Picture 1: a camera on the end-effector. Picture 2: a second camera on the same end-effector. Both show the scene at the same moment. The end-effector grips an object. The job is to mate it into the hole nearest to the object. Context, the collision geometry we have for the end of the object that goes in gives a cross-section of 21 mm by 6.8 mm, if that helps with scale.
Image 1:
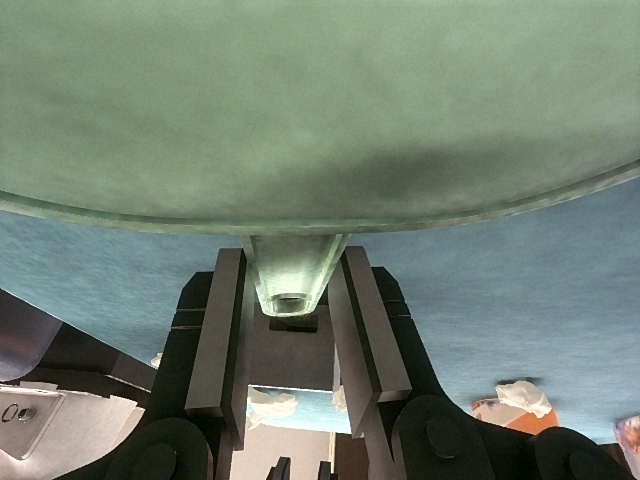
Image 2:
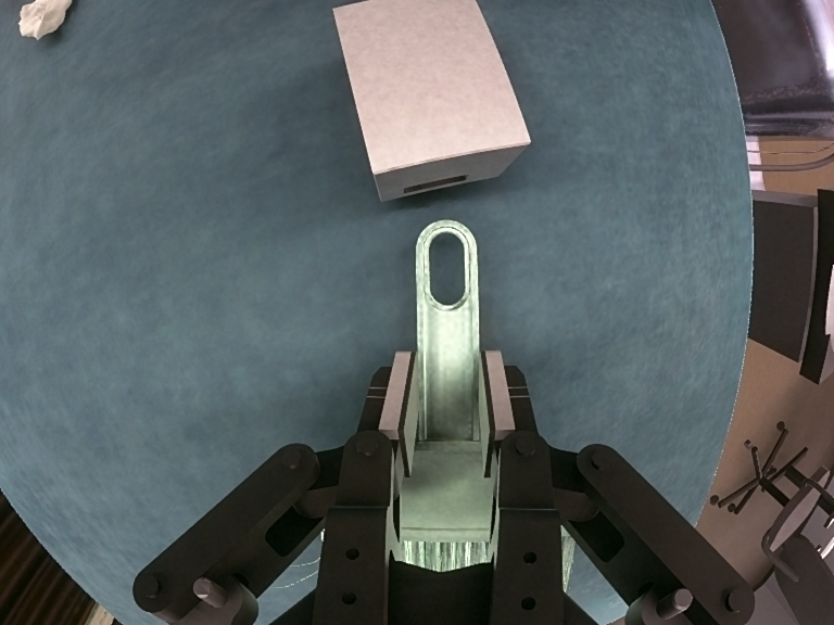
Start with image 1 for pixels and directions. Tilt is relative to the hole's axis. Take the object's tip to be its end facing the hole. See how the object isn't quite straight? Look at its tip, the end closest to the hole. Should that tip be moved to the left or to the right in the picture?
Right

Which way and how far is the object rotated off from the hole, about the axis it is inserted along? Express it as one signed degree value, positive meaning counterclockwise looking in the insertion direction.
+8°

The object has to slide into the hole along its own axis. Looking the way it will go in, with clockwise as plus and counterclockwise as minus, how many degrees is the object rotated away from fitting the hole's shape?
-8°

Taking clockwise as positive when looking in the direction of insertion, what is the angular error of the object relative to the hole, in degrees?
-8°

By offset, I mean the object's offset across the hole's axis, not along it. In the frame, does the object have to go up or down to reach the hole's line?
It has to go down in the frame.

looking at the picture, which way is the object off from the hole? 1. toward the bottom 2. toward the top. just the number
2

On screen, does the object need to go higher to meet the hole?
No
